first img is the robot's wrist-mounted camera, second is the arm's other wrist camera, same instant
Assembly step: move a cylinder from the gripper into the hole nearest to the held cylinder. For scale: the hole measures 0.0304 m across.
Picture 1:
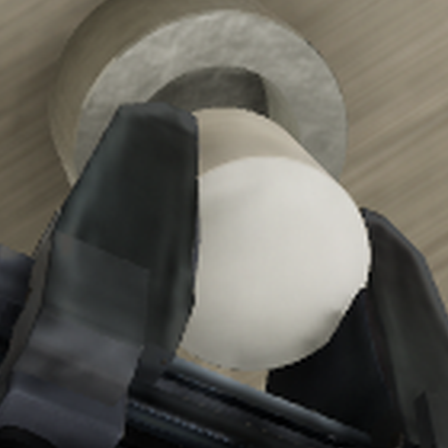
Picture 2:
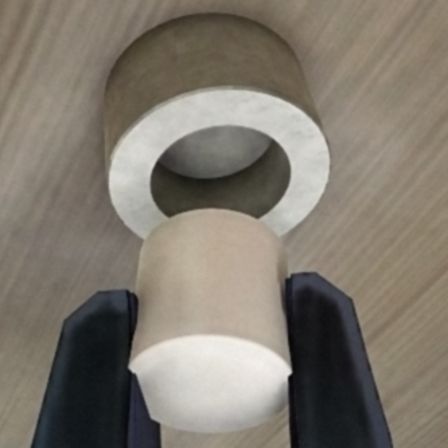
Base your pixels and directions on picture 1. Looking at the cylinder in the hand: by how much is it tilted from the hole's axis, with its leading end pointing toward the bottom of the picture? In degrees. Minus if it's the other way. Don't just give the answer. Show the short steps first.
Leading end at (218, 201)
20 mm back along its center line: (244, 243)
If it were straight, that would be at (258, 257)
The difference has a component of 15.2 px toward the top of the picture
At about 6.65 px/mm, that's 15.2 / 6.65 = 2.3 mm
Its rear end leans asin(2.3 / 20) = 7° that way, so its leading end points toward the bottom of the picture
Answer: 7
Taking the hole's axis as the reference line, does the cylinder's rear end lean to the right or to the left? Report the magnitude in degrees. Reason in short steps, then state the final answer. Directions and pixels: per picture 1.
Leading end at (218, 201)
20 mm back along its center line: (244, 243)
If it were straight, that would be at (258, 257)
The difference has a component of 13.9 px to the left
At about 7.1 px/mm, that's 13.9 / 7.1 = 2.0 mm
Its rear end leans asin(2.0 / 20) = 6° that way, so its leading end points to the right
Answer: Left, 6°
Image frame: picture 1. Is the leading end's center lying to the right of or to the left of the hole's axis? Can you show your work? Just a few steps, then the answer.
Leading end at (218, 201), hole at (214, 153)
Gap along the axis ≈ 20.3 mm
Pushed straight in, it lands at (186, 154)
Its miss has a component of 27.9 px to the left
Scale that way ≈ 5.78 px/mm
Offset = 27.9 / 5.78 = 4.8 mm
Answer: Left
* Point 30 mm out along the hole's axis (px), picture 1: (269, 225)
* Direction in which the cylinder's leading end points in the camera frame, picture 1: [-0.13, -0.30, 0.94]
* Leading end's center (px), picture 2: (213, 261)
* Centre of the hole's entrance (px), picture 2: (221, 181)
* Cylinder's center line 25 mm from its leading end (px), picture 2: (210, 365)
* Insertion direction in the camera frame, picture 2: [-0.15, -0.73, 0.67]
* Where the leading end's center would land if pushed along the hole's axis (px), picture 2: (202, 191)
